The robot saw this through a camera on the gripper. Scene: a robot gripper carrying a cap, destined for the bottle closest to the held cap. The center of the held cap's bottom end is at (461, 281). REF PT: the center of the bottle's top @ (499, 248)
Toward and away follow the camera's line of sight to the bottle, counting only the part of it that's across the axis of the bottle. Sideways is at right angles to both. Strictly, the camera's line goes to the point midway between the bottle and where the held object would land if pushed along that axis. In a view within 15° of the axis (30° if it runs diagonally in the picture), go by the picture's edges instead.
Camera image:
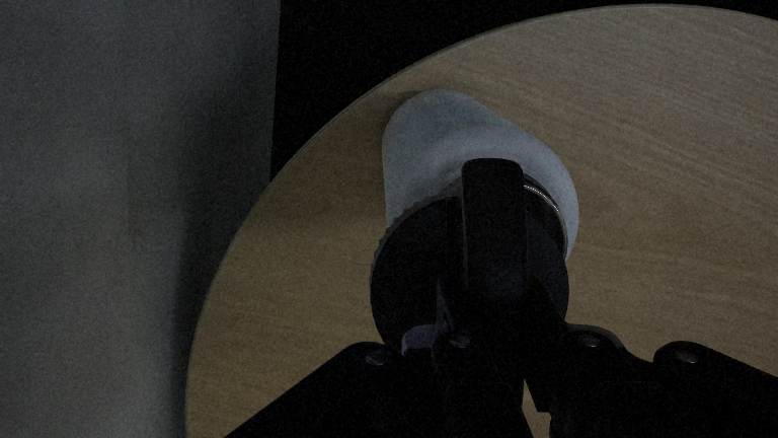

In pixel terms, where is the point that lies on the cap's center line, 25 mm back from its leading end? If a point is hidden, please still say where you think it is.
(472, 297)

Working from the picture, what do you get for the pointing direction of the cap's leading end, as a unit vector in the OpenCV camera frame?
[-0.03, -0.11, 0.99]

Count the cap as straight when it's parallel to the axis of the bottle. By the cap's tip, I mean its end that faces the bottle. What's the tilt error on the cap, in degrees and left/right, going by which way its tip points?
5° left

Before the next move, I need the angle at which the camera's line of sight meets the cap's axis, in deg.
15

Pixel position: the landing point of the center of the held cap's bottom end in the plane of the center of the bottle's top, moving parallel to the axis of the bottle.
(453, 258)

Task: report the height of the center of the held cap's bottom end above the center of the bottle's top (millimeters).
23.8

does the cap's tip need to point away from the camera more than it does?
no

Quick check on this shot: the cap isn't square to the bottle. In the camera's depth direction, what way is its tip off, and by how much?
Away from the camera, 9°
